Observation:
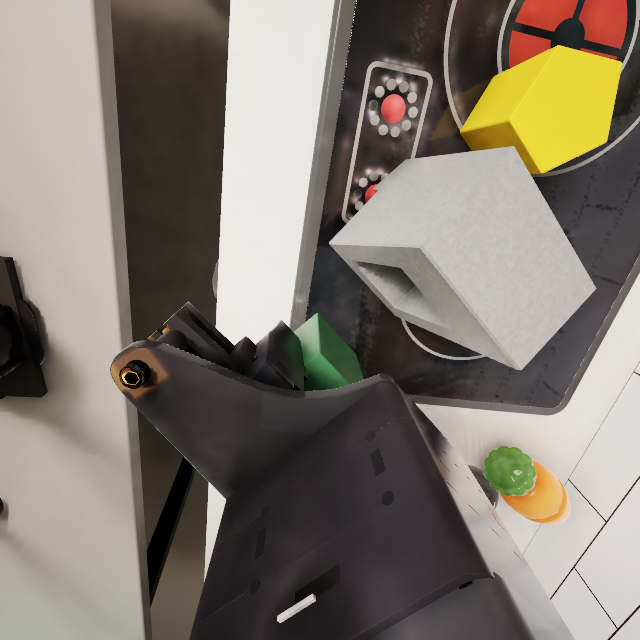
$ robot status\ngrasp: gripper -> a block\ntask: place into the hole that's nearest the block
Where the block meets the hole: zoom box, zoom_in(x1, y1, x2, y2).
zoom_in(230, 190, 540, 500)
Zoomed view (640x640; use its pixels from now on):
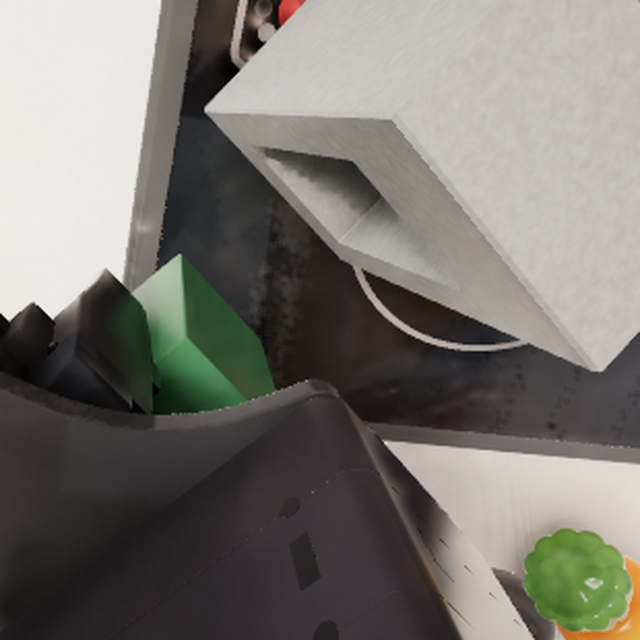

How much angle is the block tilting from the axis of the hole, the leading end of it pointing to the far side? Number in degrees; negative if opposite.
-12

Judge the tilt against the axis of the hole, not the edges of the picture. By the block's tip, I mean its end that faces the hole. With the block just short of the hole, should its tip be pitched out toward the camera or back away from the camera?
Back away from the camera

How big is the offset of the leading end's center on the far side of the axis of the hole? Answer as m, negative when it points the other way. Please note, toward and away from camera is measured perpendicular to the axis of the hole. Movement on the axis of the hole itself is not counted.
-0.0034

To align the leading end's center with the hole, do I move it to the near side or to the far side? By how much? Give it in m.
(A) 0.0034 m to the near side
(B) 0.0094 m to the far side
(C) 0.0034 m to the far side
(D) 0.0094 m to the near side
C

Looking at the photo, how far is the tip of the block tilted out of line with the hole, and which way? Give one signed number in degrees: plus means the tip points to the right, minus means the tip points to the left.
9°

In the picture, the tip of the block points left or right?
right

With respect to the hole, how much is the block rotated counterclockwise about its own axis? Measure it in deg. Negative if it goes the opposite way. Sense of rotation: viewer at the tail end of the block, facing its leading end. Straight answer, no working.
4

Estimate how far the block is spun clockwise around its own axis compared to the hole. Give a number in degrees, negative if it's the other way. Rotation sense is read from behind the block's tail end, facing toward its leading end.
-4

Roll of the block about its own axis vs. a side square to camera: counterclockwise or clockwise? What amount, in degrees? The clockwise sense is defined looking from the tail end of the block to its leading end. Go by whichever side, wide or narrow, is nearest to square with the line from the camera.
Clockwise, 24°
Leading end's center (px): (230,338)
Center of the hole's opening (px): (344,210)
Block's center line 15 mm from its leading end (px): (166,387)
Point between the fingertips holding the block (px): (148,378)
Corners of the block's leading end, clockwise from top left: (180,251), (261,340), (293,448), (186,336)
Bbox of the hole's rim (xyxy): [249, 144, 464, 292]
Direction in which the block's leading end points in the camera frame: [0.76, -0.62, -0.20]
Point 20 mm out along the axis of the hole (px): (270,289)
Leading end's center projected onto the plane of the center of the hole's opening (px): (350,209)
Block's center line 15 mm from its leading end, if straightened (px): (172,400)
